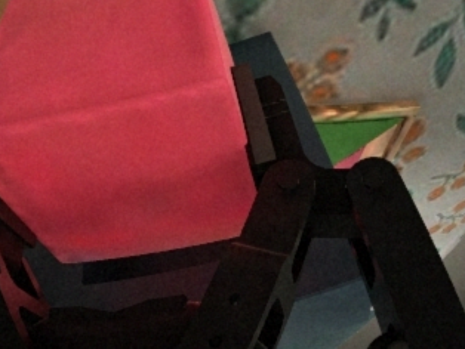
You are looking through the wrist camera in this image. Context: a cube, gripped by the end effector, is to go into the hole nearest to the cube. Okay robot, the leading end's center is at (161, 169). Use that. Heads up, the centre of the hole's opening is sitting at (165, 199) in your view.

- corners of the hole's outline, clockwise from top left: (90, 158), (233, 119), (266, 247), (82, 285)
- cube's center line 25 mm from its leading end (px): (141, 126)
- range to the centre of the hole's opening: 20.6 cm
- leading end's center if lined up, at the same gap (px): (142, 156)
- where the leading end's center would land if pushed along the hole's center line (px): (182, 211)
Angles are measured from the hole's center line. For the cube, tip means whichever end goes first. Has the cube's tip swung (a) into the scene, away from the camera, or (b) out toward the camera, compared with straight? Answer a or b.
a
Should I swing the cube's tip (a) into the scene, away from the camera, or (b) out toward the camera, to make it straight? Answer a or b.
b
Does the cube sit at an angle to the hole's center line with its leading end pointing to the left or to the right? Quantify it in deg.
left, 1°
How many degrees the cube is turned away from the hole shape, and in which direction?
2° clockwise
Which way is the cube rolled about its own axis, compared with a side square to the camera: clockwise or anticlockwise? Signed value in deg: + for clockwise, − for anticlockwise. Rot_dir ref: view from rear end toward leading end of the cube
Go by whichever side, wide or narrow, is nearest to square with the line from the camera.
17
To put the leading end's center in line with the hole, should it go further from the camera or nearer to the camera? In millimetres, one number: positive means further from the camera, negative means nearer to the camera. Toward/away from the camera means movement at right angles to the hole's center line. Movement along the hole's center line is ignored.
11
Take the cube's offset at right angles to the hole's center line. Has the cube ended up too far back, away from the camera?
No
